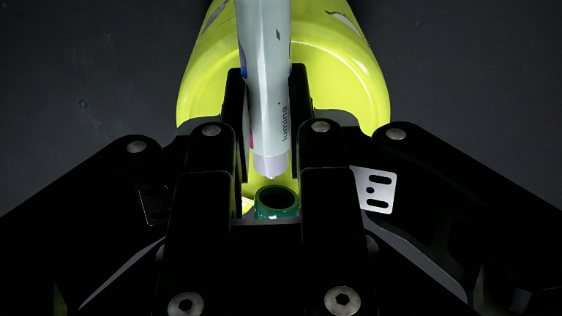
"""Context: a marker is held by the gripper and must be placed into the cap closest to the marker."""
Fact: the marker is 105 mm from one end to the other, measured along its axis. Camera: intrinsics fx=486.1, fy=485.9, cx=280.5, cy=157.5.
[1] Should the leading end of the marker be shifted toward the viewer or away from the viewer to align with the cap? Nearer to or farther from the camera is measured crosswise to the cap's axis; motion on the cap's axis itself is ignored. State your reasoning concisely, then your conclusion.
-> Leading end at [271, 177], cap at [277, 197]
Gap along the axis ≈ 11.9 mm
Pushed straight in, it lands at [268, 201]
Its miss has a component of 5.1 px toward the viewer
Scale that way ≈ 1.5 px/mm
Offset = 5.1 / 1.5 = 3.4 mm
Answer: Away
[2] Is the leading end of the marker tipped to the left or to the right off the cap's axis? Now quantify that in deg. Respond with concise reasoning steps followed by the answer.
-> Leading end at [271, 177]
50 mm back along its center line: [265, 69]
If it were straight, that would be at [286, 55]
The difference has a component of 18.3 px to the left
At about 3.06 px/mm, that's 18.3 / 3.06 = 6.0 mm
Its rear end leans asin(6.0 / 50) = 7° that way, so its leading end points to the right
Answer: Right, 7 degrees
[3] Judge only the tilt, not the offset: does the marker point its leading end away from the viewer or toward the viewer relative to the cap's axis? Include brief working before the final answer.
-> If it were straight, the marker would be seen about 55° from end-on
It's seen about 44° from end-on
Its rear end leans 55 - 44 = 11° toward the viewer, so its leading end points away from the viewer
Answer: Away
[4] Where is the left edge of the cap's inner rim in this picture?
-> [258, 195]
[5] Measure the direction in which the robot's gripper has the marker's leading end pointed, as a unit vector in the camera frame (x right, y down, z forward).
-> [0.02, 0.72, 0.69]
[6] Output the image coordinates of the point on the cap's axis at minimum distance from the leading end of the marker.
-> [280, 173]
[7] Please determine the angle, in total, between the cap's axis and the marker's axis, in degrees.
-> 14 degrees
